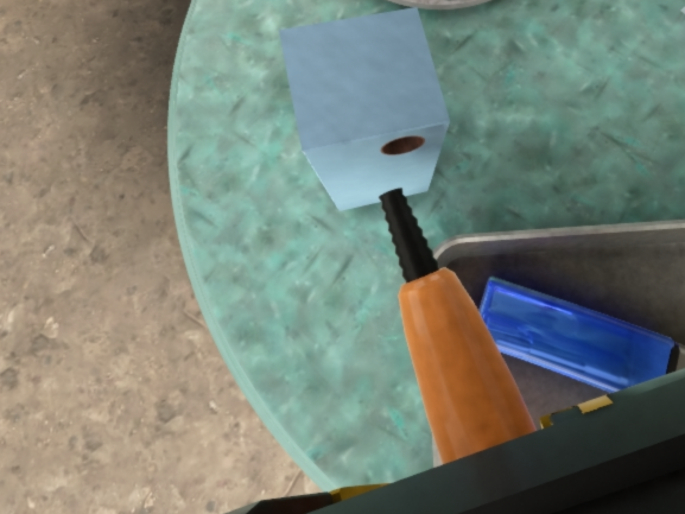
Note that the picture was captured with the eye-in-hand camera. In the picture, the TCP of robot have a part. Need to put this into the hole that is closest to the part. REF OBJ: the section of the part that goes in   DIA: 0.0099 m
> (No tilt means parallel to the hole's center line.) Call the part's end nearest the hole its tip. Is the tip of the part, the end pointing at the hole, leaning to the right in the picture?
No
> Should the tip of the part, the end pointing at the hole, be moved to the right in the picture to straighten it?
Yes
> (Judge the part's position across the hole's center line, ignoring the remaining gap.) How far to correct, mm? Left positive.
-6 mm
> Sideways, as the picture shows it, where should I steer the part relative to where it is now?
Further right
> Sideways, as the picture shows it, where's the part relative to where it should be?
Too far left
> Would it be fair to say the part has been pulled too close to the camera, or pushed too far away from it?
pulled
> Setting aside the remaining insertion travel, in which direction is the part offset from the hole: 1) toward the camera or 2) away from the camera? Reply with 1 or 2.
1
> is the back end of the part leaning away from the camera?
yes
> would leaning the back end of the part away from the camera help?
no
